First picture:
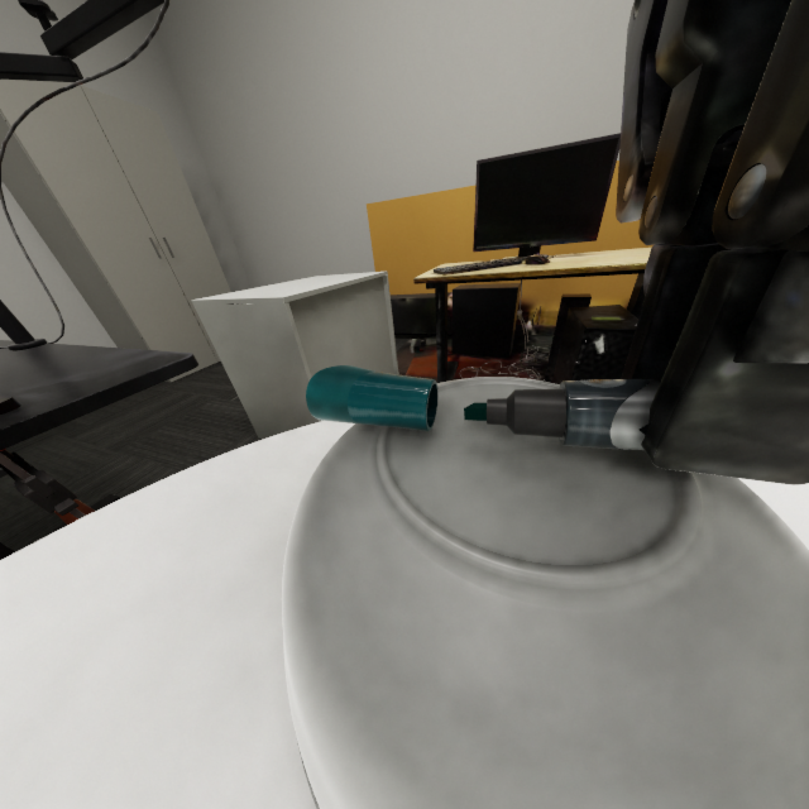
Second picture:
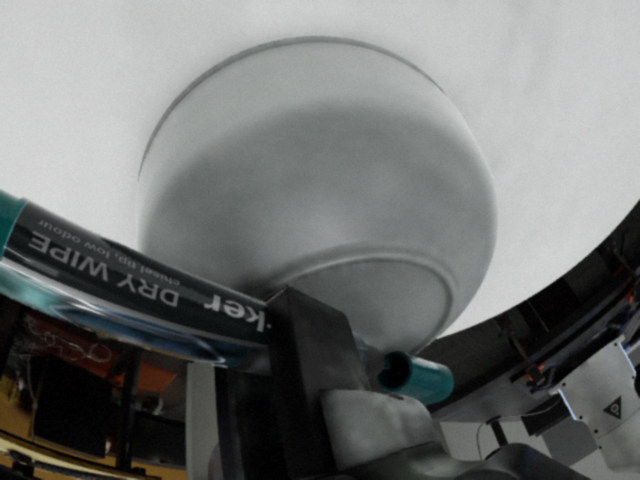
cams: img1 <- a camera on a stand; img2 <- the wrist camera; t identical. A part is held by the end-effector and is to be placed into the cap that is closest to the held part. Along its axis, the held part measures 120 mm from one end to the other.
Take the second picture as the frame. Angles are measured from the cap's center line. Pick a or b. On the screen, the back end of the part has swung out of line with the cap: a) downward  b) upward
a
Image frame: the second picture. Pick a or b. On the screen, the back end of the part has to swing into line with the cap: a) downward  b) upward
b
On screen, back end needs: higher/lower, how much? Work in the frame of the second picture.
Higher, 5°
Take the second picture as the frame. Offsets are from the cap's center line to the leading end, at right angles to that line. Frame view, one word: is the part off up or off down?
up
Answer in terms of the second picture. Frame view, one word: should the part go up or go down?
down
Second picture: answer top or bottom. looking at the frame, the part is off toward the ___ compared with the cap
top
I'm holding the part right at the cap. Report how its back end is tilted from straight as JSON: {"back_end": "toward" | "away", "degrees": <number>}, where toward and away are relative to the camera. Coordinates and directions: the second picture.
{"back_end": "toward", "degrees": 5}
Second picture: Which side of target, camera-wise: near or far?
Near.
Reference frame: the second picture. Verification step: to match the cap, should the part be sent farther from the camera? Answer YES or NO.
YES
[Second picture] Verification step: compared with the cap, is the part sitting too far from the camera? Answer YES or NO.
NO
